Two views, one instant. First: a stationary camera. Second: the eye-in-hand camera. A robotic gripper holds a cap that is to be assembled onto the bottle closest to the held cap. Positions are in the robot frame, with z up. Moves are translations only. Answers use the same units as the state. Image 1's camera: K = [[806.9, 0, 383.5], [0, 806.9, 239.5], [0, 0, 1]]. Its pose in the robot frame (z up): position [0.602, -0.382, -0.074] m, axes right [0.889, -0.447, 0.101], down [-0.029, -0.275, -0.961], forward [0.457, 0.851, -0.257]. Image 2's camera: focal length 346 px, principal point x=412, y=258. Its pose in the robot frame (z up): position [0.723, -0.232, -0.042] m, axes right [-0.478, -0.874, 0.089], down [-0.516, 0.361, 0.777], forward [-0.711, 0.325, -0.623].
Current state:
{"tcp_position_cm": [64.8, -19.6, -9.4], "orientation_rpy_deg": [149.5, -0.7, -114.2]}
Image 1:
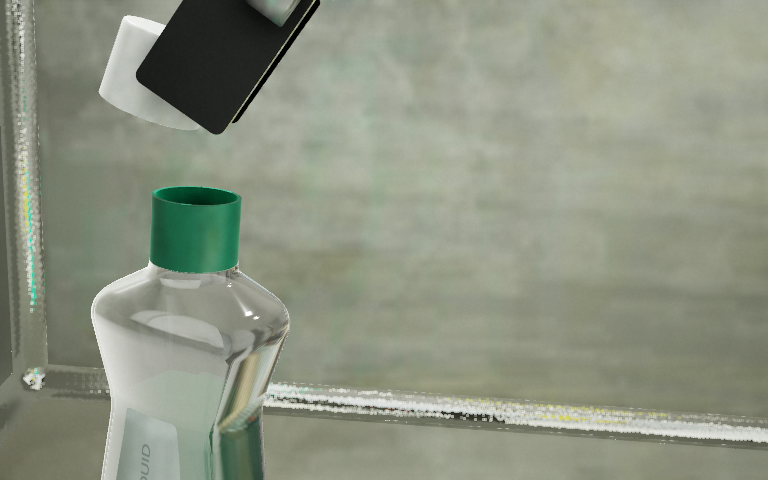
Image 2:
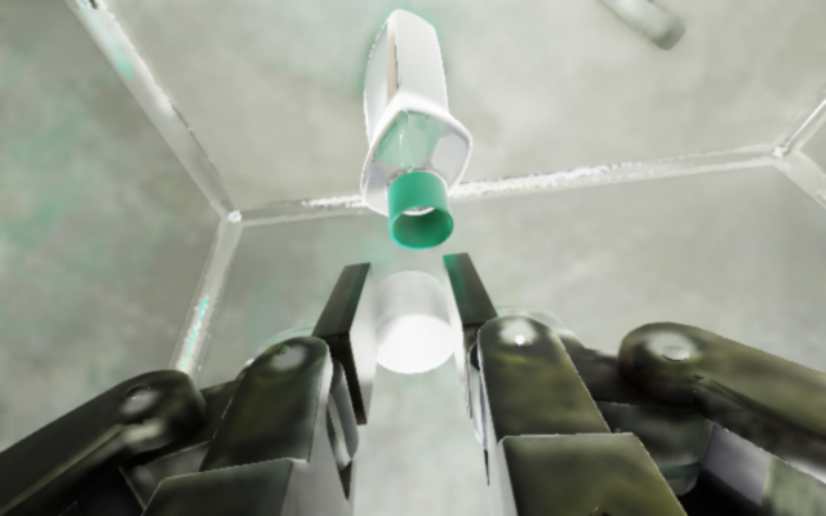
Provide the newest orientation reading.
[149.5, -0.7, -114.2]
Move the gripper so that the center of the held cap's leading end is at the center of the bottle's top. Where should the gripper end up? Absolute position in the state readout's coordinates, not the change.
[65.7, -20.7, -11.2]
